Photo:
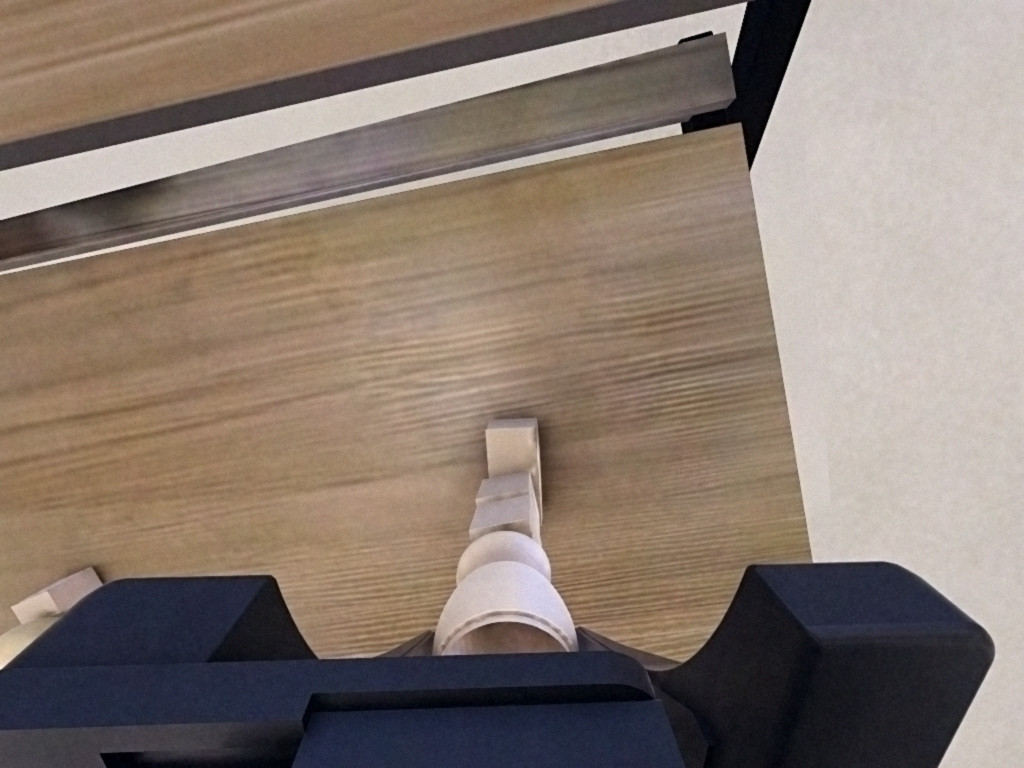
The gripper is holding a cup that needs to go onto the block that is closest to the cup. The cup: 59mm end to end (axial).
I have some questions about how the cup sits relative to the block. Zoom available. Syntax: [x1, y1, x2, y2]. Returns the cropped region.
[390, 450, 620, 680]
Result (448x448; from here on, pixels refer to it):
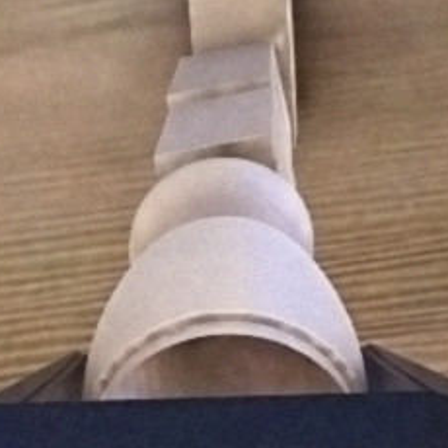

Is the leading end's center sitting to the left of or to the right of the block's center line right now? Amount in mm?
Right, 0.4 mm

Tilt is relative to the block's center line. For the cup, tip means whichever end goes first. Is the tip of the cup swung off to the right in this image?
No.

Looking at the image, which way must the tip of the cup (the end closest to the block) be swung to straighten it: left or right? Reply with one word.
right

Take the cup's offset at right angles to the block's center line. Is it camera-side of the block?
No.

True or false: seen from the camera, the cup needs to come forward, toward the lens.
True

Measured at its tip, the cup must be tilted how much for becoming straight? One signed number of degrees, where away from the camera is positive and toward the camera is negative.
-2°

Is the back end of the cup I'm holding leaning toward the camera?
Yes.

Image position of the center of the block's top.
(224, 204)

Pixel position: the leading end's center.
(221, 243)

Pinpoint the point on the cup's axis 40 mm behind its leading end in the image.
(224, 370)

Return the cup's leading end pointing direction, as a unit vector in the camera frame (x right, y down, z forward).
[-0.03, -0.12, 0.99]

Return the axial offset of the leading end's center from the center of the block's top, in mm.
11.5 mm

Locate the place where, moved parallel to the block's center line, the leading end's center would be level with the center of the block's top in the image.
(225, 214)
